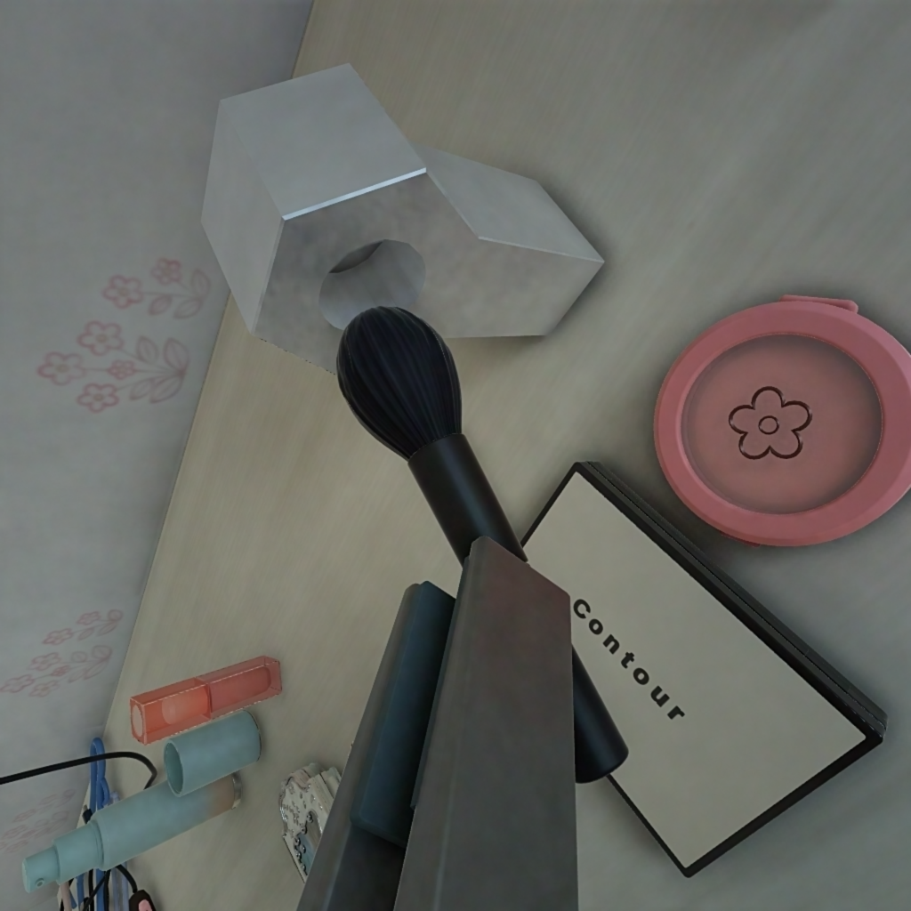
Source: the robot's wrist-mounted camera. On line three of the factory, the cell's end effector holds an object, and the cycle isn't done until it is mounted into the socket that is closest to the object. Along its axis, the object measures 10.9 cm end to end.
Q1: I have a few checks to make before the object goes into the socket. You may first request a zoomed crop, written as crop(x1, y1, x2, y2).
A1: crop(230, 130, 660, 560)
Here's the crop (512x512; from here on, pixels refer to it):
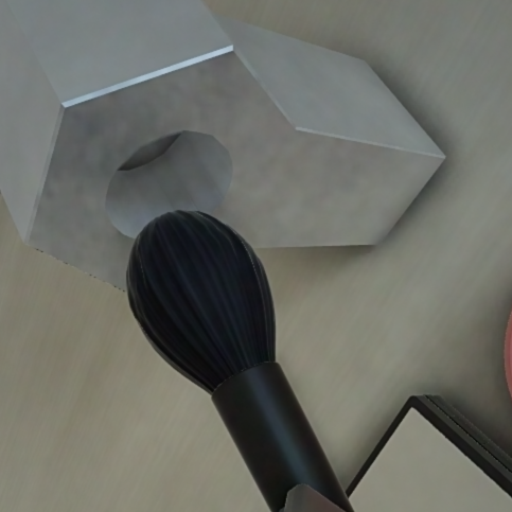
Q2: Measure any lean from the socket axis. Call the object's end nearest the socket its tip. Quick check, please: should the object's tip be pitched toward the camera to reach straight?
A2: No
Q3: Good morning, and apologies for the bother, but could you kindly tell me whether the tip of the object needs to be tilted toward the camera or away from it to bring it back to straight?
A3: Away
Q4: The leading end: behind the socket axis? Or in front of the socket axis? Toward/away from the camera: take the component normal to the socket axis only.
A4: behind
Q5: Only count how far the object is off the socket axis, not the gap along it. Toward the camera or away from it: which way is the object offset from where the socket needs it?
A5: Away
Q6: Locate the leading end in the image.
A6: (163, 224)
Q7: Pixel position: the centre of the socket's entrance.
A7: (171, 189)
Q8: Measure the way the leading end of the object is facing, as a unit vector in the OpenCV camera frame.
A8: [-0.45, -0.85, 0.28]
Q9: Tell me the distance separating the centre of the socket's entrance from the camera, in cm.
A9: 14.3 cm
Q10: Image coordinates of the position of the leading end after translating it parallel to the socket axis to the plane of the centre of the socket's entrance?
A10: (154, 208)
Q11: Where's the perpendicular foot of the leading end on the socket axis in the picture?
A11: (181, 206)
